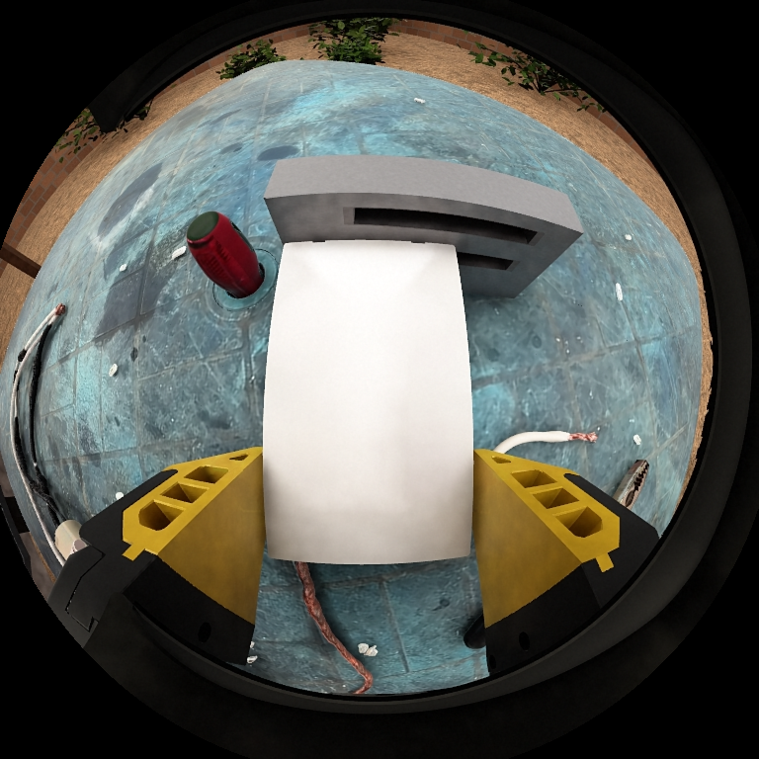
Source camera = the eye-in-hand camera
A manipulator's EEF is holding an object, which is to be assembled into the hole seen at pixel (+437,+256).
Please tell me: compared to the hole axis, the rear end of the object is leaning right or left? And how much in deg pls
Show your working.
Leading end at (369, 244)
50 mm back along its center line: (368, 358)
If it were straight, that would be at (366, 359)
The difference has a component of 2.5 px right
At about 2.81 px/mm, that's 2.5 / 2.81 = 0.9 mm
Its rear end leans asin(0.9 / 50) = 1° that way, so its leading end points left
=> 1 degree right
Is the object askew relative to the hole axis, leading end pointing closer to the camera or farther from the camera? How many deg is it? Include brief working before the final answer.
If it were straight, the object would be seen about 52° from end-on
It's seen about 51° from end-on
Its rear end leans 52 - 51 = 1° closer to the camera, so its leading end points farther from the camera
=> 1 degree farther
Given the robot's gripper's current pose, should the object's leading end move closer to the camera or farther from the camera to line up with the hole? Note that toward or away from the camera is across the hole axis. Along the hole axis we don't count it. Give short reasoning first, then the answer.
Leading end at (369, 244), hole at (437, 256)
Gap along the axis ≈ -0.1 mm
Pushed straight in, it lands at (369, 244)
Its miss has a component of 13.6 px closer to the camera
Scale that way ≈ 1.34 px/mm
Offset = 13.6 / 1.34 = 10.1 mm
=> farther
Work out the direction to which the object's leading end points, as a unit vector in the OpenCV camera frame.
[-0.01, -0.98, 0.20]
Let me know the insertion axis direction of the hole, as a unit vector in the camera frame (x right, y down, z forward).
[0.01, -0.98, 0.17]
